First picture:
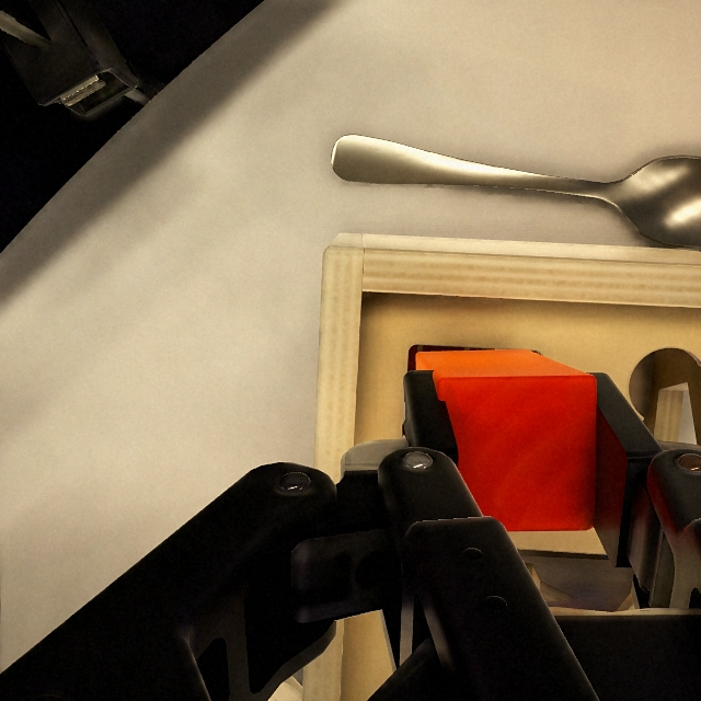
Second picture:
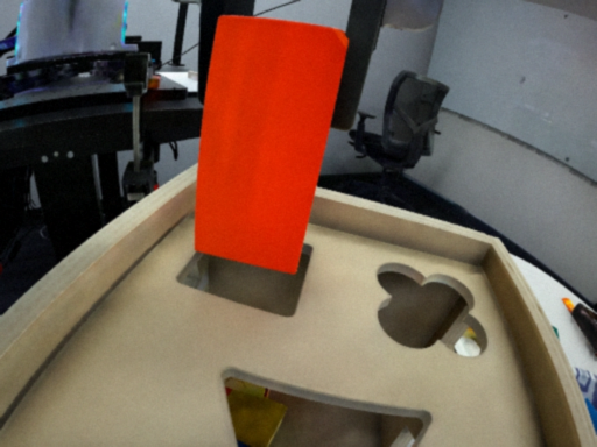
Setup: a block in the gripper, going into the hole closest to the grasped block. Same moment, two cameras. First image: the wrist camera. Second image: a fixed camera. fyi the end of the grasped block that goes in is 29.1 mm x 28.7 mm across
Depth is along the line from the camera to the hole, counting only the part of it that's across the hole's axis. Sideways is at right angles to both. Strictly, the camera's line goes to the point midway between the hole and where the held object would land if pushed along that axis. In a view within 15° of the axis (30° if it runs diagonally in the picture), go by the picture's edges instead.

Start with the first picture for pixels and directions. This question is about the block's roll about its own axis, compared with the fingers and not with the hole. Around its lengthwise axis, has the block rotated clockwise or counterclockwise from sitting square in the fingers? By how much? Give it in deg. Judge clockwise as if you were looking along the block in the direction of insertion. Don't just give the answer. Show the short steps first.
Across its leading end, its midline runs from (416, 408) to (530, 404)
Square in the fingers, that would run from (416, 406) to (530, 406)
So it's rolled about 2° counterclockwise
Answer: 2° counterclockwise

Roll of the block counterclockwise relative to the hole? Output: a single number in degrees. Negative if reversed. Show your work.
Across its leading end, its midline runs from (416, 408) to (530, 404)
Matched to the hole, that would run from (416, 403) to (529, 409)
So it's rolled about 5° counterclockwise
Answer: +5

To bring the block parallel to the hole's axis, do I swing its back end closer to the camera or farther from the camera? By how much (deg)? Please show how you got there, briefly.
If it were straight, the block would be seen about 15° from end-on
It's seen about 11° from end-on
Its back end leans 15 - 11 = 4° closer to the camera, so its leading end points farther from the camera
Answer: 4° farther

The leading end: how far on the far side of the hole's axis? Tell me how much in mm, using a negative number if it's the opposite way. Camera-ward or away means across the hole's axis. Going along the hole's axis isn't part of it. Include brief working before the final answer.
The first picture: leading end at (473, 406), hole at (470, 413)
The second picture: leading end at (254, 239), hole at (250, 262)
Let g be the gap along the axis, d the offset away from the first picture's camera, and s the offset to the right in the first picture
s ≈ 1.4 mm
In the first picture it looks -1.2 mm out along the axis: 0.27 g + 0.96 d - 0.01 s = -1.2
In the second picture it looks 7.1 mm out along the axis: 0.77 g - 0.6 d + 0.2 s = 7.1
Solving: g = 6.5 mm, d = -3.1 mm
Answer: -3.1

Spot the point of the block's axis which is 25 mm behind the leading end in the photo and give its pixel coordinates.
(488, 422)

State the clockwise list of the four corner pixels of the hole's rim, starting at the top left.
(408, 344), (543, 351), (531, 480), (400, 473)

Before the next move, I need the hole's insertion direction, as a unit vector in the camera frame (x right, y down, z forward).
[0.01, -0.16, 0.99]

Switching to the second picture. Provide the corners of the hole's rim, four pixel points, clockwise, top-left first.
(222, 221), (313, 246), (293, 318), (173, 280)

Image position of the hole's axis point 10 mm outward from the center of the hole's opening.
(253, 235)

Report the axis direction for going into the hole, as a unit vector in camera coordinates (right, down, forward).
[-0.18, 0.84, 0.51]

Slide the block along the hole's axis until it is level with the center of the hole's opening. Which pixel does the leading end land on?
(252, 255)

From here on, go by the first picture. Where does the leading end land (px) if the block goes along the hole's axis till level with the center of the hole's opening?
(469, 400)
